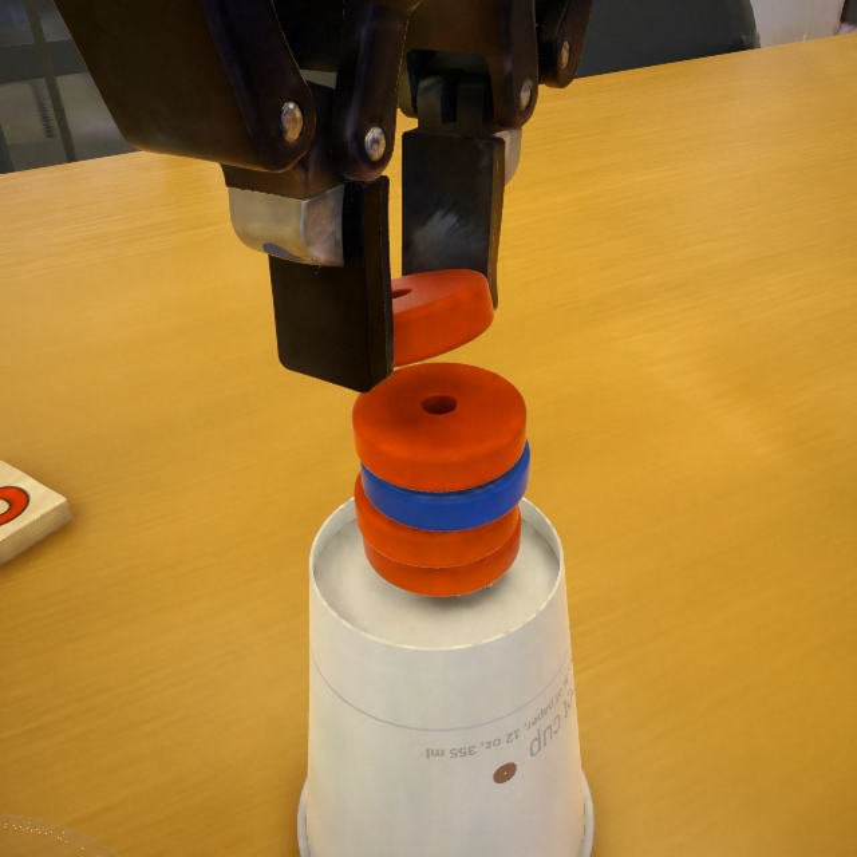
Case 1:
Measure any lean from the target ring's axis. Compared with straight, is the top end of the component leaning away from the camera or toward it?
Away
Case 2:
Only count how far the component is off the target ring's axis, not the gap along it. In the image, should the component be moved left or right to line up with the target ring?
Right
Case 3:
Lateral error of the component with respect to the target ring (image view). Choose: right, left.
Left
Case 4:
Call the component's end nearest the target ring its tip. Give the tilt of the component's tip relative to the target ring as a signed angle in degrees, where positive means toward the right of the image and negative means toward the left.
+12°
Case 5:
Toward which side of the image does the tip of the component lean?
Right
